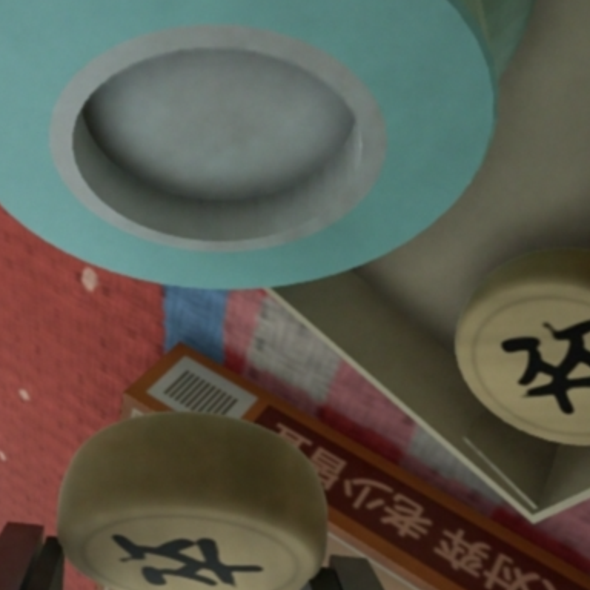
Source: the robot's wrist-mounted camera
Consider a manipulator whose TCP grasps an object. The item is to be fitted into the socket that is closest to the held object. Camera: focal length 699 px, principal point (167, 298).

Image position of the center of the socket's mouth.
(214, 161)

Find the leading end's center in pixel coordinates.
(194, 469)

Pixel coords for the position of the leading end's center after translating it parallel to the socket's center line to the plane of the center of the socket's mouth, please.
(206, 262)

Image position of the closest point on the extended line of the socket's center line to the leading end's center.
(201, 405)

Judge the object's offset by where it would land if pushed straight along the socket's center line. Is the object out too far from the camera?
Yes

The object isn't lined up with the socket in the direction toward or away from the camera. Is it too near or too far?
Too far

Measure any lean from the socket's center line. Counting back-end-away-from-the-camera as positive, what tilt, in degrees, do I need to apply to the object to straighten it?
13 degrees

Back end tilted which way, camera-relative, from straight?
Toward the camera.
